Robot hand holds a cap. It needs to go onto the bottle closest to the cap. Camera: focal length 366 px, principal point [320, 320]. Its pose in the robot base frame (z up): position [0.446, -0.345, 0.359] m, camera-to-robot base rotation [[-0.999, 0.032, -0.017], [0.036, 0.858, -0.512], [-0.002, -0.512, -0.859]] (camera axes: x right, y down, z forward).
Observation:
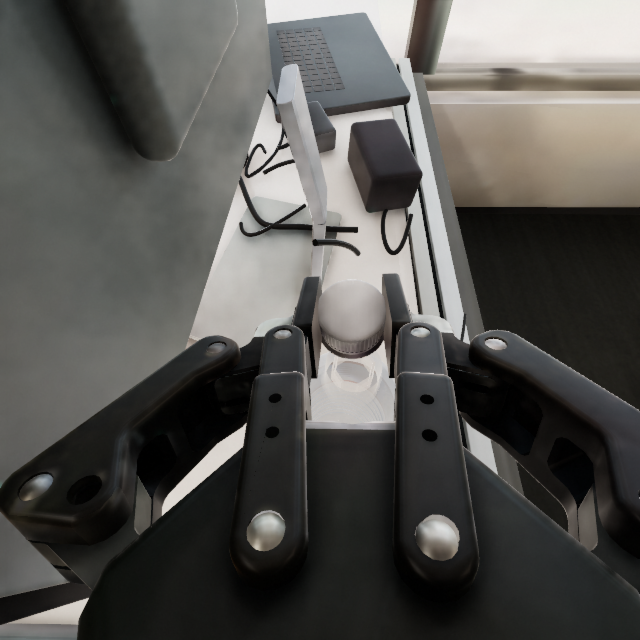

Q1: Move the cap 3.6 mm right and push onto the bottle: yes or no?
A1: No. Tilt the cap's upper end 4° right and 7° farther from the camera, pivoting on its leading end. Then make that move, and push it straight on.
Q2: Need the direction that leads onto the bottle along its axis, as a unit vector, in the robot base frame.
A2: [0.00, 0.00, -1.00]
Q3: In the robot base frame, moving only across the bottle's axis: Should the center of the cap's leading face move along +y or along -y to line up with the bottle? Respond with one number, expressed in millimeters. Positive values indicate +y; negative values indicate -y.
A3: 0.8
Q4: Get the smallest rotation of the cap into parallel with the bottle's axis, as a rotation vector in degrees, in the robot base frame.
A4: [6, -5, 0]
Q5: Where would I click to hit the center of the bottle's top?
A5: [353, 365]
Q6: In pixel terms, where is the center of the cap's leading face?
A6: [351, 326]
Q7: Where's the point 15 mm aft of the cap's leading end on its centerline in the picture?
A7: [351, 310]
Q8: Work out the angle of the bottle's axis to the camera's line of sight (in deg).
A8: 24°
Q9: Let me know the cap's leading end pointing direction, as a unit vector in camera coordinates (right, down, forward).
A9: [0.09, 0.42, 0.90]
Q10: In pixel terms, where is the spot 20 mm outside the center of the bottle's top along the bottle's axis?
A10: [357, 347]
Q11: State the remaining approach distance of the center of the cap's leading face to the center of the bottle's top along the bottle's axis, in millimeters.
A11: 36.6 mm
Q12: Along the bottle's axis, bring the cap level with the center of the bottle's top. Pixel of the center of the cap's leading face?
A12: [346, 364]
